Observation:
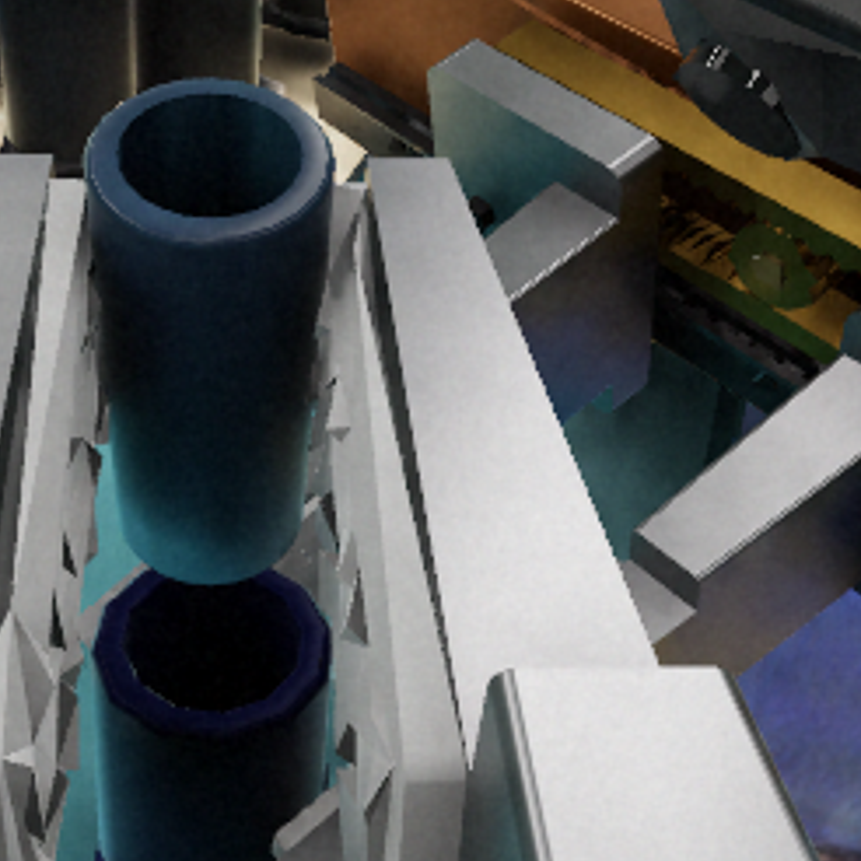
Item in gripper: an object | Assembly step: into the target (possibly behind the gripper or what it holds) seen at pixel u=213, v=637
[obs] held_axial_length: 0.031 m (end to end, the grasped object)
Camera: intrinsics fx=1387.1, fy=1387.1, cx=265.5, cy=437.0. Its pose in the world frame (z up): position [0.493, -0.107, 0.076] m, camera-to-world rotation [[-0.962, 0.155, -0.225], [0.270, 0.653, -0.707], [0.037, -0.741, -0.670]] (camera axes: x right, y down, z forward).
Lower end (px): [210, 508]
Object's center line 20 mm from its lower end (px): [210, 305]
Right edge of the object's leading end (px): [304, 509]
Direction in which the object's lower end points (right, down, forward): [-0.03, 0.61, 0.79]
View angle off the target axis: 40°
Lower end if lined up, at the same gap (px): [216, 466]
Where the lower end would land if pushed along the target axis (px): [207, 679]
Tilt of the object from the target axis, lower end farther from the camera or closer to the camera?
Farther
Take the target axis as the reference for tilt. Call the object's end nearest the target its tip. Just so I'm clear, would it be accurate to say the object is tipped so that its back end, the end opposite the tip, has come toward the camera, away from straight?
Yes
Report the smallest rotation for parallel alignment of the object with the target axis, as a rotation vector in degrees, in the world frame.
[10, -3, 0]
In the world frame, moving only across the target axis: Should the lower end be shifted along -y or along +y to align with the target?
-y
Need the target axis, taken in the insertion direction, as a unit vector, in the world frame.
[0.00, 0.00, -1.00]
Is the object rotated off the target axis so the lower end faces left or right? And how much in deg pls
0°
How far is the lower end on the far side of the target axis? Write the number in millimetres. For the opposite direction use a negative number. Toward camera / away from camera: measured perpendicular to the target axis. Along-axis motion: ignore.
-4
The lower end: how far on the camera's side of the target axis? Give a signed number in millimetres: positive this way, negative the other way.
4
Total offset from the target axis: 4 mm
